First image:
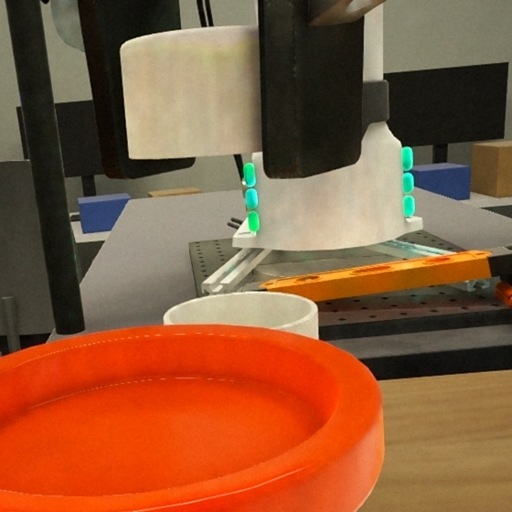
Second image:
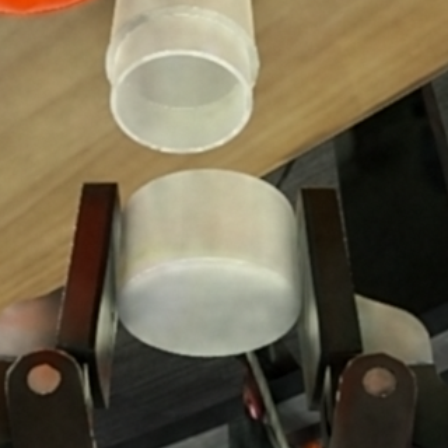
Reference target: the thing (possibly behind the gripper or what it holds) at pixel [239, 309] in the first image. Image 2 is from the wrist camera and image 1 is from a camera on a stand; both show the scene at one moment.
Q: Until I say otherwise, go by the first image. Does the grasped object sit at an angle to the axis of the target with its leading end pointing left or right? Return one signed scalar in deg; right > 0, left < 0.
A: -1
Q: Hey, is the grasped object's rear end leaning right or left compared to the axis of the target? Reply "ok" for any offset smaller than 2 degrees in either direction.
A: ok
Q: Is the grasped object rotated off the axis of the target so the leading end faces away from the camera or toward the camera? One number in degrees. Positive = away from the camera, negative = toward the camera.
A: -1
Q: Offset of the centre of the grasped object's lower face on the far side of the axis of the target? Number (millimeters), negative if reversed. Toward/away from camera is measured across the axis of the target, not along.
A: 6
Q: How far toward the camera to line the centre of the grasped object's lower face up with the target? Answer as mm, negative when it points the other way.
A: 6
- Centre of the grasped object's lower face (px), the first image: [216, 152]
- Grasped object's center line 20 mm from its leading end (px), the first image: [210, 36]
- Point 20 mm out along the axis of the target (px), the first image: [233, 205]
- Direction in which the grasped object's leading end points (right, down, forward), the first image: [0.07, 0.95, 0.31]
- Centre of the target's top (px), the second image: [180, 105]
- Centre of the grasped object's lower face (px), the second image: [207, 225]
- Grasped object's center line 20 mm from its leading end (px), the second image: [208, 316]
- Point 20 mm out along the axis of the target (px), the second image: [178, 177]
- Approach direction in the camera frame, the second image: [-0.02, -0.68, 0.73]
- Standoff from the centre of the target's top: 29 mm
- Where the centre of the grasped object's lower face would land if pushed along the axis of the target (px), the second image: [207, 116]
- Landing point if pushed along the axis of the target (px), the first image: [226, 302]
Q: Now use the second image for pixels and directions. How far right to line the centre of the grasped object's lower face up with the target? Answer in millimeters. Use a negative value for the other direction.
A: -6
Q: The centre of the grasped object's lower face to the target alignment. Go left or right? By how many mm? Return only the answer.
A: Left, 6 mm
